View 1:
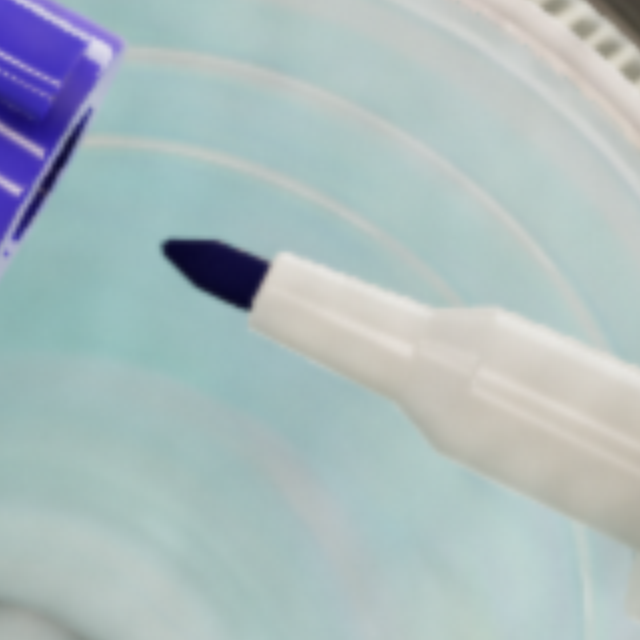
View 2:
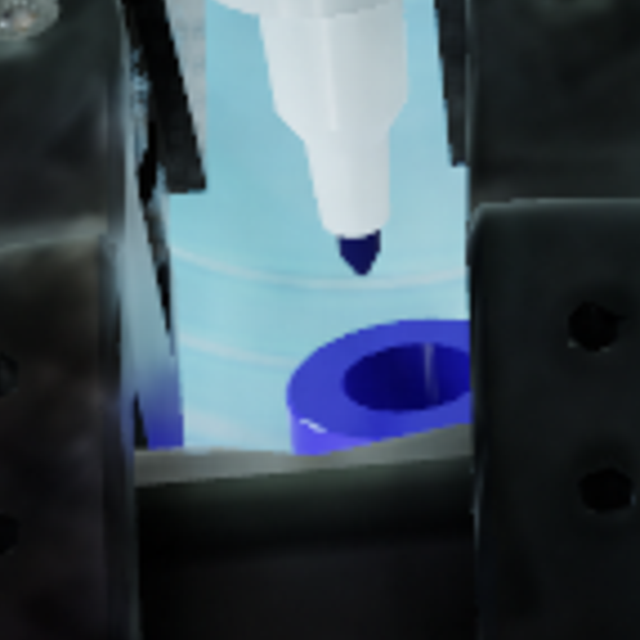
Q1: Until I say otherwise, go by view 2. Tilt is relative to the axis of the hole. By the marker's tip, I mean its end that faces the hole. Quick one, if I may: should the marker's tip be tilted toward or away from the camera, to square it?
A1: Toward
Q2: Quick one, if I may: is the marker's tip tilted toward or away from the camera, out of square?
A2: Away
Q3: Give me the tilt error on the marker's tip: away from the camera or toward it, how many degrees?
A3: Away from the camera, 10°
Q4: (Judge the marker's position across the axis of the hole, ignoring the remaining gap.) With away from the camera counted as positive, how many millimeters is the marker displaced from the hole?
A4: 4.8 mm
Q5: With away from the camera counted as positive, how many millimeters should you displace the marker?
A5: -4.8 mm
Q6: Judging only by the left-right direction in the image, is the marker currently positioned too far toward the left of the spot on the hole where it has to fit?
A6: Yes
